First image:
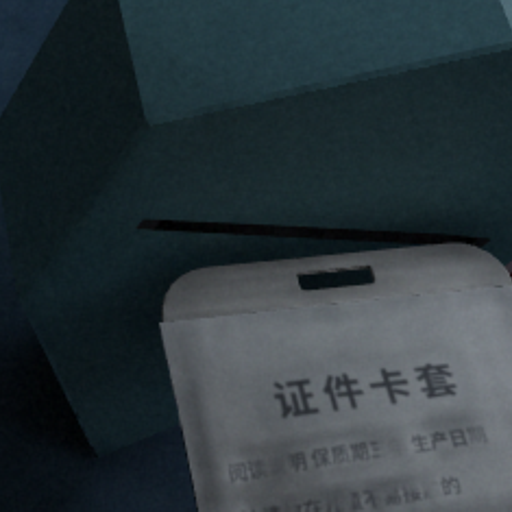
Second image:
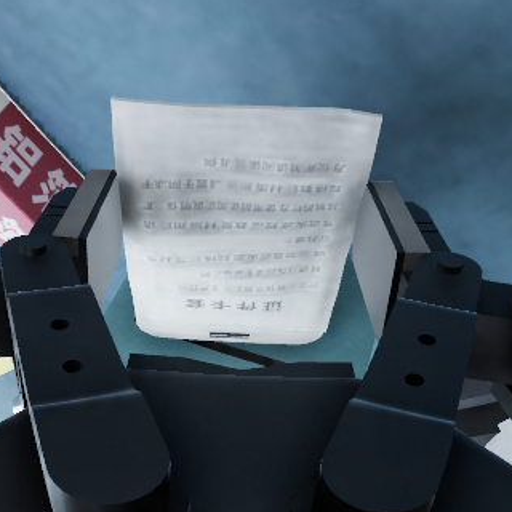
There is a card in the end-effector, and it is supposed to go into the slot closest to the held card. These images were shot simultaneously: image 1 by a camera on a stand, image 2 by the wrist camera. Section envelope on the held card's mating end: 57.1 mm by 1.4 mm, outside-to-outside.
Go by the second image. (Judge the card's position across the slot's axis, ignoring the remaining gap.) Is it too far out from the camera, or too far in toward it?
Too far out from the camera, 1.9 mm.
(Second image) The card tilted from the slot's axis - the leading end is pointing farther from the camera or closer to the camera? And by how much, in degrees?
1° farther
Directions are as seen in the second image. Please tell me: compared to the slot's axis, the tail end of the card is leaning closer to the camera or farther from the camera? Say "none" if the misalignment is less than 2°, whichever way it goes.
none
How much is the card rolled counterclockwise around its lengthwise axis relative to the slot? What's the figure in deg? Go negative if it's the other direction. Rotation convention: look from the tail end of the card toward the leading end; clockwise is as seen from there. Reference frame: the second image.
18
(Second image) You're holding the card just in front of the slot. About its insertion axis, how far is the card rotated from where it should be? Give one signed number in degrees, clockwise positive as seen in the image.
-18°
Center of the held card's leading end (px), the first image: (327, 255)
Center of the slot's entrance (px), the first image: (325, 233)
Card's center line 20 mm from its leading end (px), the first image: (360, 371)
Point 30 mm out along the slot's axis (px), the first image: (376, 411)
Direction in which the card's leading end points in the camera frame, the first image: [-0.18, -0.85, 0.50]
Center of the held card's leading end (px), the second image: (230, 341)
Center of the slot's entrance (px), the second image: (229, 350)
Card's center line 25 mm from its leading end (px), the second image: (233, 299)
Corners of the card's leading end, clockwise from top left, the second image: (153, 334), (306, 342), (306, 345), (153, 337)
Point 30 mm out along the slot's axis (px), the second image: (232, 299)
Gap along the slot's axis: 2.9 mm
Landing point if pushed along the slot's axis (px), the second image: (229, 345)
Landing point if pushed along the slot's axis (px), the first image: (322, 239)
